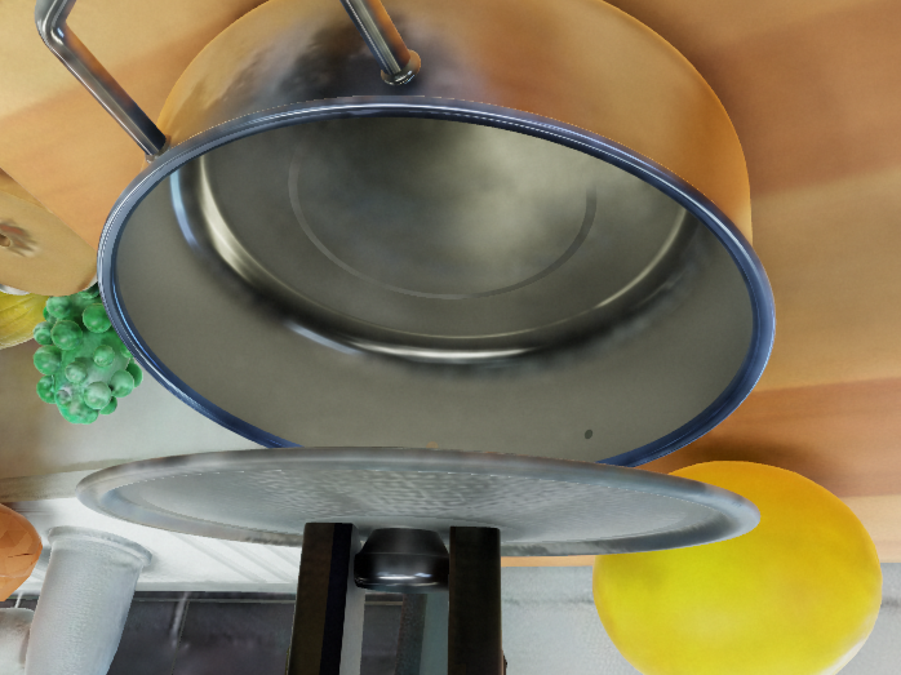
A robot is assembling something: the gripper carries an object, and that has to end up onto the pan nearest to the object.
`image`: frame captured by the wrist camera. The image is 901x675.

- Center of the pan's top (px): (415, 361)
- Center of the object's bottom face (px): (406, 508)
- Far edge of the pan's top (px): (399, 484)
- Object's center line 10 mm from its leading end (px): (404, 572)
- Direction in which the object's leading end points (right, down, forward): [0.05, -0.98, 0.19]
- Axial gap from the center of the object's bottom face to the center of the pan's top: 20.5 mm
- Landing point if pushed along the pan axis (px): (421, 394)
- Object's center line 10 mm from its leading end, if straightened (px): (397, 569)
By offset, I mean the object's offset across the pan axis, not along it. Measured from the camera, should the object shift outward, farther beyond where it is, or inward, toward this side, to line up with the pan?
Inward
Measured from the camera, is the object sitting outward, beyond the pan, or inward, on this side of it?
Outward
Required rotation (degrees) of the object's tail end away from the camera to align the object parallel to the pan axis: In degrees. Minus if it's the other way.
-13
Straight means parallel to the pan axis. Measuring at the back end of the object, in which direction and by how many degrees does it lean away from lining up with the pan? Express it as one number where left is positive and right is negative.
-6°
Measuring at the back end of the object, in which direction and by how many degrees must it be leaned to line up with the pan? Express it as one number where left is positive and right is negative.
+6°
